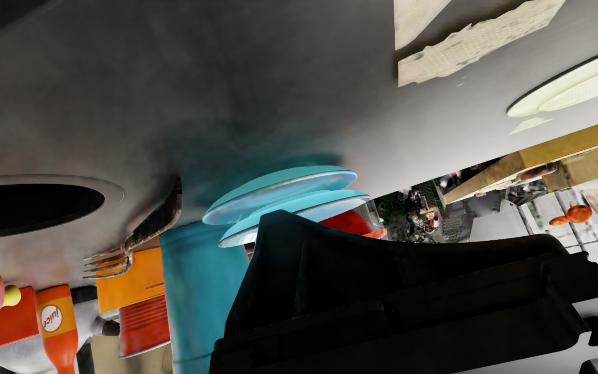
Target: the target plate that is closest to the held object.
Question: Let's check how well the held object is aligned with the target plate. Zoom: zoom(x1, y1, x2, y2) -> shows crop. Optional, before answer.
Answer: zoom(110, 50, 400, 340)
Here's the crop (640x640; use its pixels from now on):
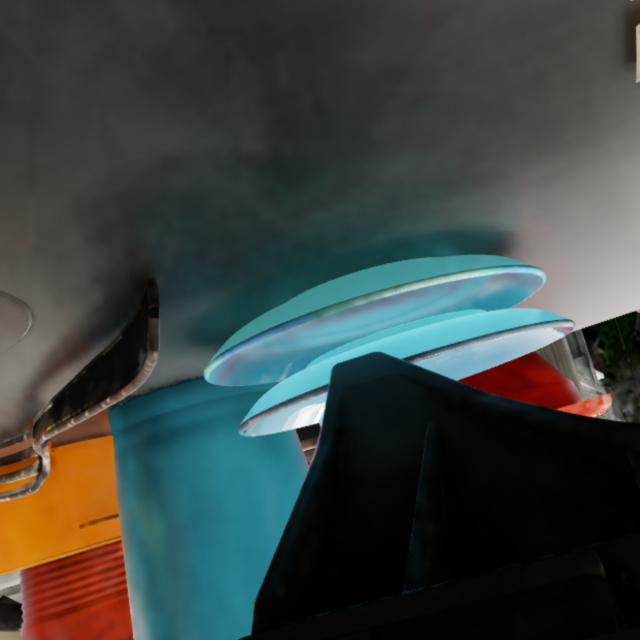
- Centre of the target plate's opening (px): (379, 333)
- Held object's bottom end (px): (397, 341)
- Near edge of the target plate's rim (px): (368, 301)
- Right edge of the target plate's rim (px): (537, 285)
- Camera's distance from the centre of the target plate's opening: 22.7 cm
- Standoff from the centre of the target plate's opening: 3.0 mm
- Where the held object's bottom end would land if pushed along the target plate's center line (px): (394, 331)
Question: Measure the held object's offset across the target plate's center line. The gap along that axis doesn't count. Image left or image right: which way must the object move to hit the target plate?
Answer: Image left
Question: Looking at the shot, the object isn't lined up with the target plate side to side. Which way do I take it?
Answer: Left
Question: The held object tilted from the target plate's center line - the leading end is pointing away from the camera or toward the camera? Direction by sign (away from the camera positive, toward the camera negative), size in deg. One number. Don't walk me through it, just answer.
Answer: -0.3
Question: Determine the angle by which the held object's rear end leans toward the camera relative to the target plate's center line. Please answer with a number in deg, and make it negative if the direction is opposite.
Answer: -0.3
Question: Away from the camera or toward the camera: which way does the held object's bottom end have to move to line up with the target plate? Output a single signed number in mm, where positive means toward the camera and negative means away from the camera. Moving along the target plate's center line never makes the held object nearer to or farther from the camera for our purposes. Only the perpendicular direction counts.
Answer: +4.7
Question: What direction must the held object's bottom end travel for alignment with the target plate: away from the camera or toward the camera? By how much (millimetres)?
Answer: Toward, 4.7 mm
